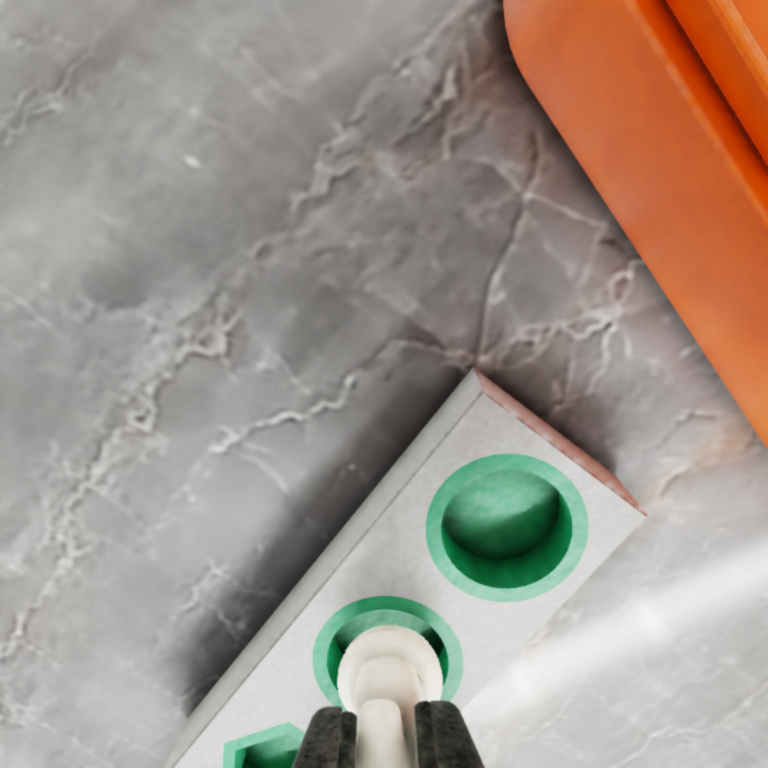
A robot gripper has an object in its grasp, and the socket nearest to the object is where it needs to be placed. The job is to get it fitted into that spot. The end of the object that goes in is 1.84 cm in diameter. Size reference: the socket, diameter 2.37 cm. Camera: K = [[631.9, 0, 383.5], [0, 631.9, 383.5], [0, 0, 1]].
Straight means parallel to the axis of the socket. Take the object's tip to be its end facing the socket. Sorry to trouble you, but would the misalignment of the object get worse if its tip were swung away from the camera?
Yes

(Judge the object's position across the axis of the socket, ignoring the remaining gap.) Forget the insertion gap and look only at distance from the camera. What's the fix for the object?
Move it away from the camera.

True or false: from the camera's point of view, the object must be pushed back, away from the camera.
True

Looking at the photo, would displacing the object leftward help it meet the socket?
Yes

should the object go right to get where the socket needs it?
no
